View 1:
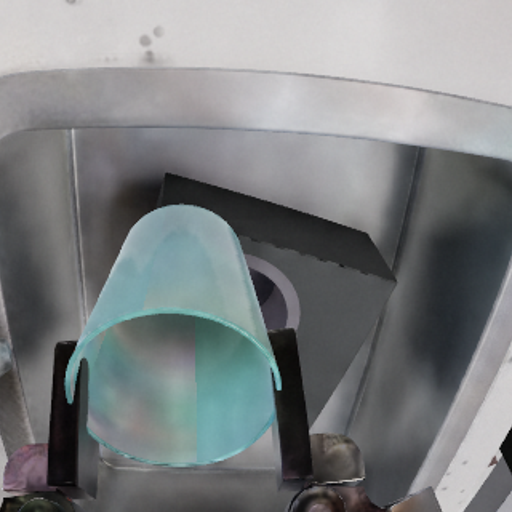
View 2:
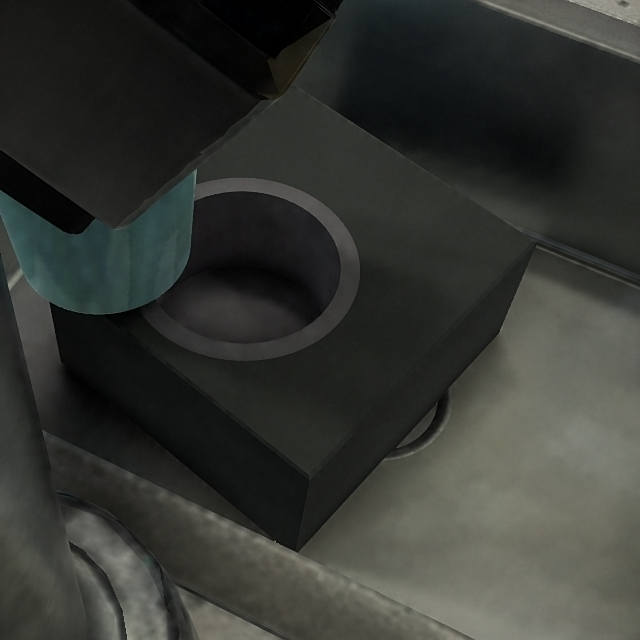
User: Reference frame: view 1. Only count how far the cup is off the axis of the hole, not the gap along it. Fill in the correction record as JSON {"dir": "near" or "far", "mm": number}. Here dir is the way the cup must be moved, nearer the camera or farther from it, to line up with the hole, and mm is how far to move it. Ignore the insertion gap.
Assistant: {"dir": "far", "mm": 28.8}
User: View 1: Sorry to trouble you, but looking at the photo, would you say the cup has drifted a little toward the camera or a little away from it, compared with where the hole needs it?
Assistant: toward
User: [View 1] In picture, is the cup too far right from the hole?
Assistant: No
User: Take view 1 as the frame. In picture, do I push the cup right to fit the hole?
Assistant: Yes
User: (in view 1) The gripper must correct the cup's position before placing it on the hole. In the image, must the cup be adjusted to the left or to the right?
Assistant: To the right
